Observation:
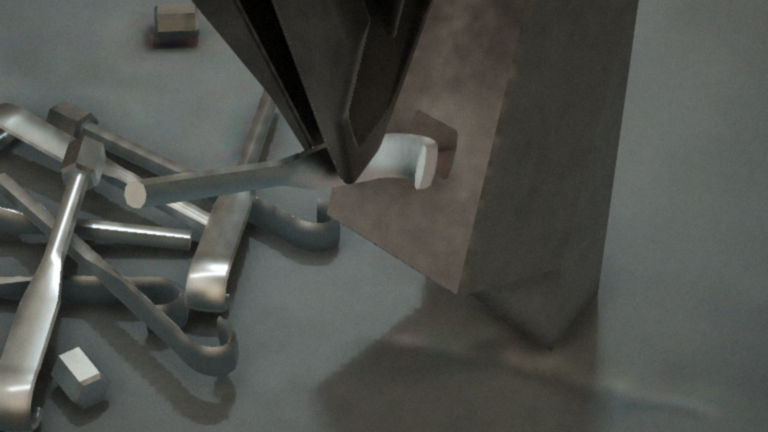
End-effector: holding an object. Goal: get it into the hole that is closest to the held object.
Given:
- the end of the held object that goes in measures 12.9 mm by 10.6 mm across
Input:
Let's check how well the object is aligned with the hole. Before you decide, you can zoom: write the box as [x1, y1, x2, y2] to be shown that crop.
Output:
[260, 10, 560, 310]
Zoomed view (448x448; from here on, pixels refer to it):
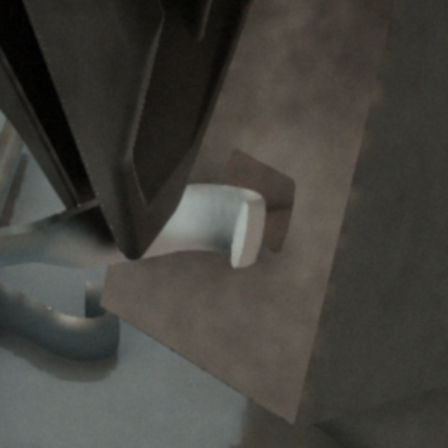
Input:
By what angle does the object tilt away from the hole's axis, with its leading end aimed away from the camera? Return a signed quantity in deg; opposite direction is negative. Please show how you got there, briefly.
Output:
If it were straight, the object would be seen about 44° from end-on
It's seen about 31° from end-on
Its tail end leans 44 - 31 = 13° nearer to the camera, so its leading end points further from the camera
Final answer: 13
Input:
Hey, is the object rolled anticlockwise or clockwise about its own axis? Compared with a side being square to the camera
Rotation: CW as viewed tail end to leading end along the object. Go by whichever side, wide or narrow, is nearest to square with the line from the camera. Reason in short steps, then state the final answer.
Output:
Across its leading end, its midline runs from (240, 254) to (251, 189)
Square to the camera, that would run from (251, 255) to (240, 188)
So it's rolled about 22° clockwise
Final answer: clockwise
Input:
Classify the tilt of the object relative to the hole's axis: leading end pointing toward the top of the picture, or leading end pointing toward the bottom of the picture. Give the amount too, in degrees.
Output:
1 degree down
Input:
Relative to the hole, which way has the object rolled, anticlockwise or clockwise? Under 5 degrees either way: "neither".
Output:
anticlockwise
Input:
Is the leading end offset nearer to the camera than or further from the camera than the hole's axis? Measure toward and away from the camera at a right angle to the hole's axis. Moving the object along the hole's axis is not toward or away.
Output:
further
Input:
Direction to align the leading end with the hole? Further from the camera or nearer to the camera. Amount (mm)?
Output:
2.5 mm nearer
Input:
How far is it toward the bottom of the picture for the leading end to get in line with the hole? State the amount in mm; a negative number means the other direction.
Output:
-2.9
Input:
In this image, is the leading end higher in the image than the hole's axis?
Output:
no
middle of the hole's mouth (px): (256, 200)
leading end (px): (245, 222)
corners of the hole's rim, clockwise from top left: (230, 145), (299, 182), (281, 257), (214, 218)
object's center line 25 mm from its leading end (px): (160, 235)
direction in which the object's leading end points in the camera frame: [0.53, -0.11, 0.84]
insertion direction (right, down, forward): [0.70, -0.16, 0.69]
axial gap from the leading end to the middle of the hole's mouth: 0.6 mm
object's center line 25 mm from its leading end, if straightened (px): (131, 245)
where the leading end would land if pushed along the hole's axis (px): (248, 221)
